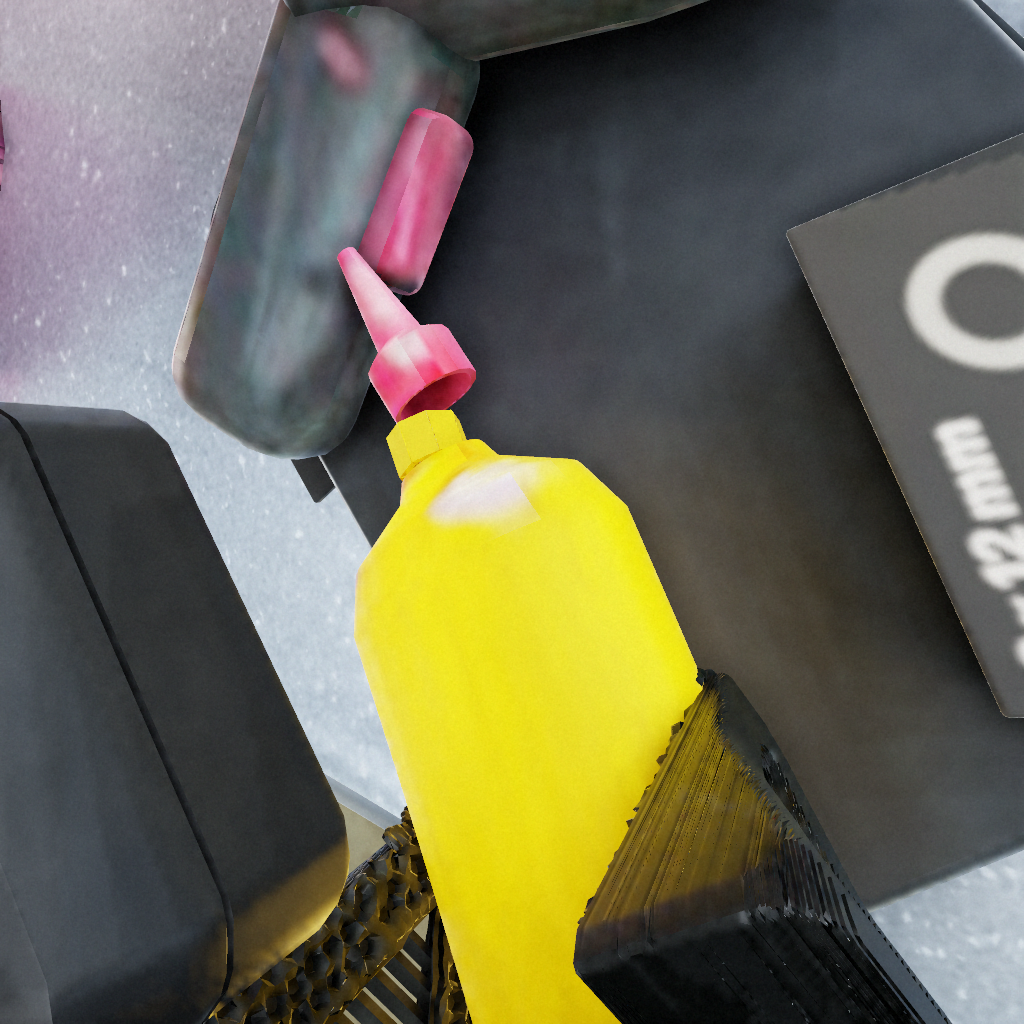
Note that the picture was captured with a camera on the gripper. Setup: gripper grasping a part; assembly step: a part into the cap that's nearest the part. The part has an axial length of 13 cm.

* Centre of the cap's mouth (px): [435, 397]
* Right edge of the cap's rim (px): [470, 376]
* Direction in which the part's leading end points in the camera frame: [-0.34, -0.88, 0.33]
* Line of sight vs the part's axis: 63°
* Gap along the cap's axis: 5 mm
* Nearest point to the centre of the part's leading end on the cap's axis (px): [448, 418]
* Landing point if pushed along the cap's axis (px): [410, 407]
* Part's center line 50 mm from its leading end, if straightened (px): [553, 644]
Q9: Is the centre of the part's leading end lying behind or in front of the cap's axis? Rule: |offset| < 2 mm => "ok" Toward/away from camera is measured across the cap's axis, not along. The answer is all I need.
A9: In front
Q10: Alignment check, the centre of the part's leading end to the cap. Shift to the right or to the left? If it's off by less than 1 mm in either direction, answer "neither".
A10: Right
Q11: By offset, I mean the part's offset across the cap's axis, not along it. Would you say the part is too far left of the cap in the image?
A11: Yes
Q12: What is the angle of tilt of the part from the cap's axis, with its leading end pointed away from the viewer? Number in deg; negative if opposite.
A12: 10
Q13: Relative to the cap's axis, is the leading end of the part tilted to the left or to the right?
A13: Right
